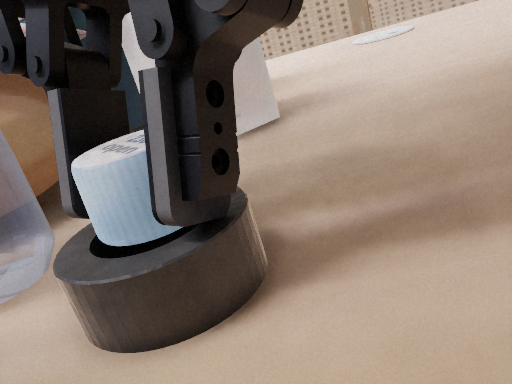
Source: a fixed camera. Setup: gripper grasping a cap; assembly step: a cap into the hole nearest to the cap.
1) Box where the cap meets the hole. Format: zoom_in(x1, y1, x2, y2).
zoom_in(40, 20, 300, 280)
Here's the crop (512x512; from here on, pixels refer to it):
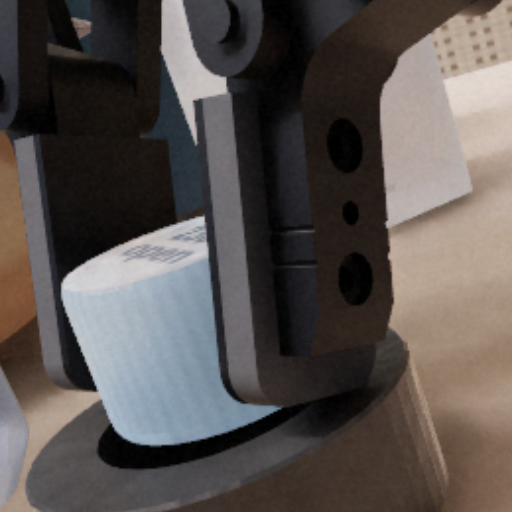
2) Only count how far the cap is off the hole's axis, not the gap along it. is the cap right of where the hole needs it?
yes
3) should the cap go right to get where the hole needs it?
no
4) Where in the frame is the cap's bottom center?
[229, 385]
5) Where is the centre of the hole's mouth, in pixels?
[220, 400]
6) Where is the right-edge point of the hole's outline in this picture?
[335, 355]
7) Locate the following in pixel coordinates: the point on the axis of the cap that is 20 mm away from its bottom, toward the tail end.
[179, 259]
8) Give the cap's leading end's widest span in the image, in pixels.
237 px
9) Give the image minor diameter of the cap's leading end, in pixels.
80 px
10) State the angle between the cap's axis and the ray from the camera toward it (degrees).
70°
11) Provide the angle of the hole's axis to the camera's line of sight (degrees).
70°
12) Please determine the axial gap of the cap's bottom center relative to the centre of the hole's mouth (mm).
1.3 mm
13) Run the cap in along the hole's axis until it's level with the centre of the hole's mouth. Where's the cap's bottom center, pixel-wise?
[232, 393]
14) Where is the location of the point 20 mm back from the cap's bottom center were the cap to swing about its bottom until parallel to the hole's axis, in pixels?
[179, 259]
